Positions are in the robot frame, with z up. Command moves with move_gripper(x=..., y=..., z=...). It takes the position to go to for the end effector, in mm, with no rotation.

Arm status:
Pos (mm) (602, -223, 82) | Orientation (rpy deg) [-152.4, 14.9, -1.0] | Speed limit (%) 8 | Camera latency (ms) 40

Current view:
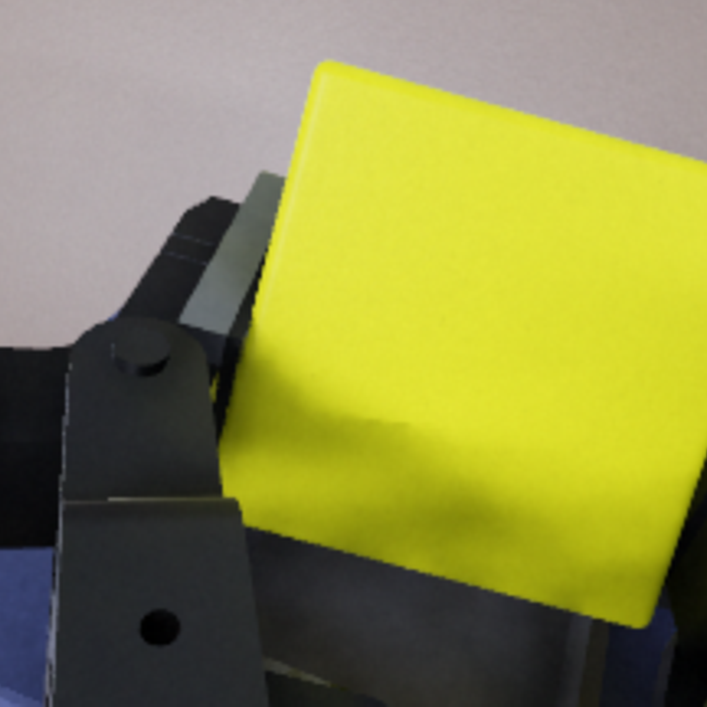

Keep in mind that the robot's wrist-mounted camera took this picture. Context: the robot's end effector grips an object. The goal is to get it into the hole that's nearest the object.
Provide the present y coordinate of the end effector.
-223
